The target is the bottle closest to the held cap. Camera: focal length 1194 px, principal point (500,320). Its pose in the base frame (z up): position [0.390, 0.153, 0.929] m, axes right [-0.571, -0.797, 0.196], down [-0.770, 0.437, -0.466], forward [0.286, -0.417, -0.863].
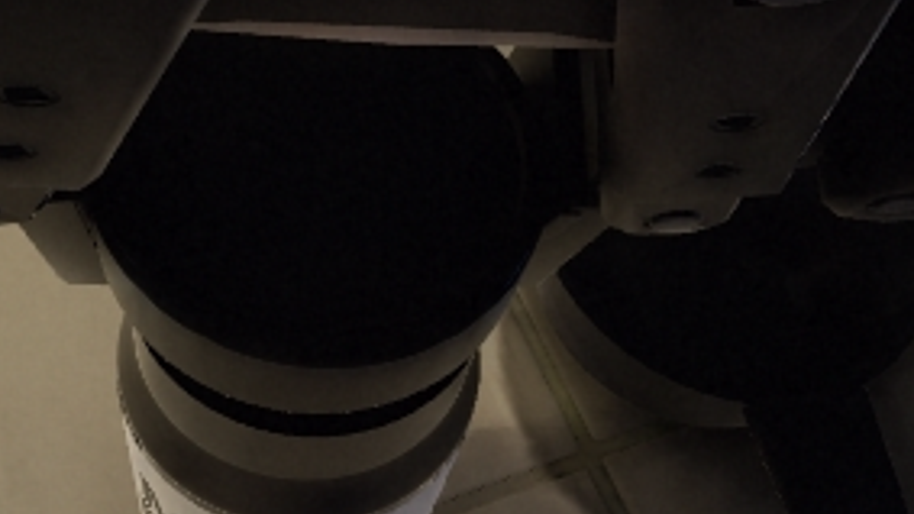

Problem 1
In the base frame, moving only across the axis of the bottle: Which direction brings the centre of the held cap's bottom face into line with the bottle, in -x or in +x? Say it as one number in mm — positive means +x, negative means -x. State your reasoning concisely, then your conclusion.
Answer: Move right ≈ 0.4 mm, along [-0.60, -0.80, 0.00]
Move away from the camera ≈ -2.5 mm, along [0.80, -0.60, 0.00]
x: 0.4 × -0.6 + -2.5 × 0.8 = -2.2 mm
Answer: -2.2

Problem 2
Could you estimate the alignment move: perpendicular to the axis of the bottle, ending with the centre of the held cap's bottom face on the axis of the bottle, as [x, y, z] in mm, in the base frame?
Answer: [-2.3, 1.2, 0.0]

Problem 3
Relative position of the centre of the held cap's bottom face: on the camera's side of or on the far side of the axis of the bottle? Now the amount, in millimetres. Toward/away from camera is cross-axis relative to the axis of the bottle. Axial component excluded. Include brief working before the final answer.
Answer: Leading end at (316,215), bottle at (314,269)
Gap along the axis ≈ 6.9 mm
Pushed straight on, it lands at (312,249)
Its miss has a component of 19.8 px away from the camera
Scale that way ≈ 7.82 px/mm
Offset = 19.8 / 7.82 = 2.5 mm
Answer: Far side, 2.5 mm

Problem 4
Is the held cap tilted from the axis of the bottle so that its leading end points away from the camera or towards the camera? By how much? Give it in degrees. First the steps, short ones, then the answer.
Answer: Leading end at (316,215)
10 mm back along its center line: (323,166)
If it were straight, that would be at (323,160)
The difference has a component of 6.1 px towards the camera
At about 8.37 px/mm, that's 6.1 / 8.37 = 0.7 mm
Its tail end leans asin(0.7 / 10) = 4° that way, so its leading end points away from the camera
Answer: Away, 4°

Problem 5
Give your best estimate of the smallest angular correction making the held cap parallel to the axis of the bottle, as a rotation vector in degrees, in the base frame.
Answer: [2, 4, 0]

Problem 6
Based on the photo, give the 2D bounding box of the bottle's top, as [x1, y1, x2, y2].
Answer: [125, 123, 491, 437]

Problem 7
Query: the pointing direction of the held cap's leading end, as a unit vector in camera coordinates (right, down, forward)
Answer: [-0.20, 0.40, 0.89]

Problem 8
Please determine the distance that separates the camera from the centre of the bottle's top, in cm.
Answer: 13.2 cm
